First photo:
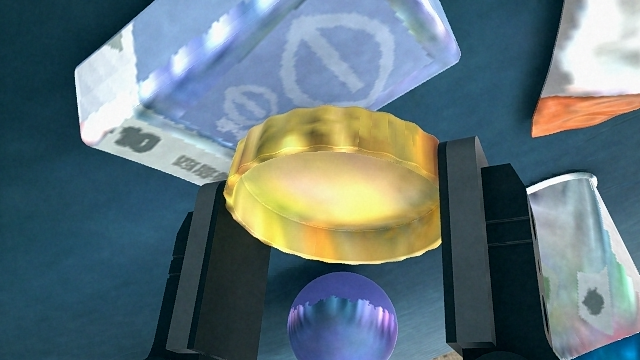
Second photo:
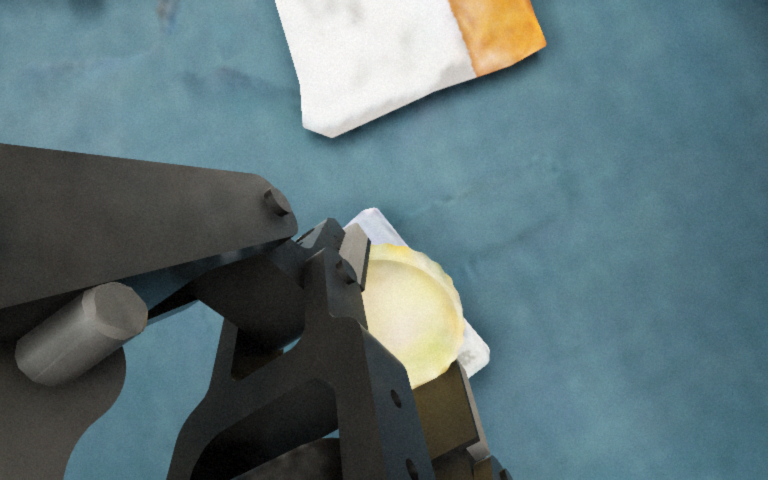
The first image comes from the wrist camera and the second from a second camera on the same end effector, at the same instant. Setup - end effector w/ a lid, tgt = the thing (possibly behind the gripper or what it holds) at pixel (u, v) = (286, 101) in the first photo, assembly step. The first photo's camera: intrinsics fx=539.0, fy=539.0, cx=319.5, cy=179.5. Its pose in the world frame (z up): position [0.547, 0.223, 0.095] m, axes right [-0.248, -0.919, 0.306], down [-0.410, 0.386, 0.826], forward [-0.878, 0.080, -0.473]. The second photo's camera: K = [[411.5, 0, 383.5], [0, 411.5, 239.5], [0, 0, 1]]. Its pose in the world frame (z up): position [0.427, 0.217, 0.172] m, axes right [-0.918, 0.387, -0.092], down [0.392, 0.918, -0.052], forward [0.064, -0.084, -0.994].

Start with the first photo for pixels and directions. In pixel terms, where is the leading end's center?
(343, 176)

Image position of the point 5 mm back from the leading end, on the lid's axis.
(341, 195)

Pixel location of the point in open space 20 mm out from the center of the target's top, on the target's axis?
(314, 176)

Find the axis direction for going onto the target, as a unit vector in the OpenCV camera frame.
[-0.31, -0.83, 0.47]

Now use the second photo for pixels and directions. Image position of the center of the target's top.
(375, 327)

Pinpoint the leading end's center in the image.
(385, 311)

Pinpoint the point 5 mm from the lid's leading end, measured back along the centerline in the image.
(384, 320)

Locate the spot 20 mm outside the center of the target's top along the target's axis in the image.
(368, 337)

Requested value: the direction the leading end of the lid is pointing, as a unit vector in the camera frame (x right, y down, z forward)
[0.08, -0.36, 0.93]

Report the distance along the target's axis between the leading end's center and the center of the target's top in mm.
18.4 mm

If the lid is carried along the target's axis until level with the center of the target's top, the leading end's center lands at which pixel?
(389, 305)

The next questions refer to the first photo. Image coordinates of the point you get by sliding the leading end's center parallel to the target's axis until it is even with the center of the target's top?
(317, 110)

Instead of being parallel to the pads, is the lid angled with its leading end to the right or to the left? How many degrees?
0°

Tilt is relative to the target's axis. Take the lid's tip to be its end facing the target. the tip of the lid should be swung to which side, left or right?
left

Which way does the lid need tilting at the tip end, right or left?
Left

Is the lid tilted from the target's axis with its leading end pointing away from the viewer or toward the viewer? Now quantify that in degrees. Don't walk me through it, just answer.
8° away

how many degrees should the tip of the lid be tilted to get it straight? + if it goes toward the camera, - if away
+8°

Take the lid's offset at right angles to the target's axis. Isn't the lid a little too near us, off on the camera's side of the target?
No
